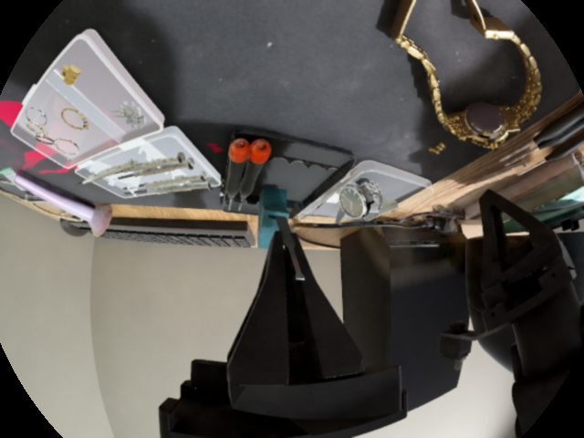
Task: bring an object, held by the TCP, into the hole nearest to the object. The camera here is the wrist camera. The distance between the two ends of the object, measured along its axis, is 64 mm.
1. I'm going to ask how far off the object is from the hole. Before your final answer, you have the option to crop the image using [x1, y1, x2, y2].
[210, 180, 310, 280]
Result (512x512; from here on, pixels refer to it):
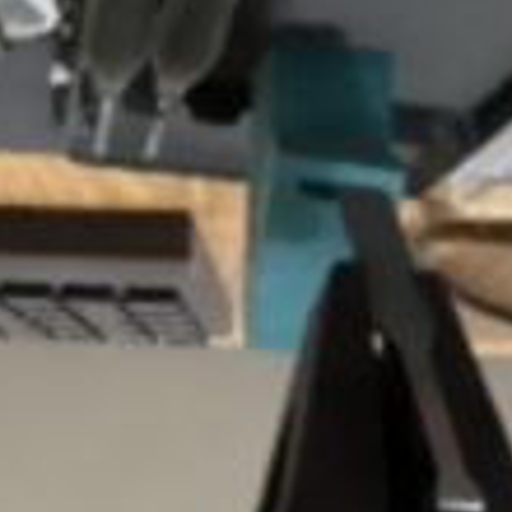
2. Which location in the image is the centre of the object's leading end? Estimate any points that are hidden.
[361, 189]
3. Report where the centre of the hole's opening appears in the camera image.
[326, 192]
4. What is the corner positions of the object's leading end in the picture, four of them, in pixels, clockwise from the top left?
[336, 181], [388, 189], [386, 197], [334, 190]
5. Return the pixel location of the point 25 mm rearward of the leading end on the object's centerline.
[389, 279]
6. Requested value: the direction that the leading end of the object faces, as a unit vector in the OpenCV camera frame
[-0.17, -0.40, 0.90]
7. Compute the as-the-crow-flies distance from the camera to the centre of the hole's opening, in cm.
15.7 cm
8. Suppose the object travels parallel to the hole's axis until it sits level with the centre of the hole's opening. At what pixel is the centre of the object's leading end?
[347, 159]
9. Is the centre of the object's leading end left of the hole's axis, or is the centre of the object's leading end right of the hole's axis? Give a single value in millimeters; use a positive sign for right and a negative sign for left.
4.5
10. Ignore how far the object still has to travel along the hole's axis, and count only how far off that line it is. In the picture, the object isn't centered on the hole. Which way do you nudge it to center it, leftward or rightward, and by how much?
Leftward, 4.5 mm
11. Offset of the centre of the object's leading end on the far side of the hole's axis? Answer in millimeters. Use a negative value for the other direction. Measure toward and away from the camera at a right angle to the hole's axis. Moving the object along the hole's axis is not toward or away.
-3.3
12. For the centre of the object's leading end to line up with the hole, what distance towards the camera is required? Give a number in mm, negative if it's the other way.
-3.3
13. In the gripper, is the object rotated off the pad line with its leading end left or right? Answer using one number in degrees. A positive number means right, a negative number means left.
0
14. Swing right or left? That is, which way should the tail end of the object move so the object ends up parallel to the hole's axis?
Right
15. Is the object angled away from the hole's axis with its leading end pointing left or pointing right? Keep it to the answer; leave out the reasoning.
Right
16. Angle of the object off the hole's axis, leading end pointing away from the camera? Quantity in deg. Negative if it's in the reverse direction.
-6
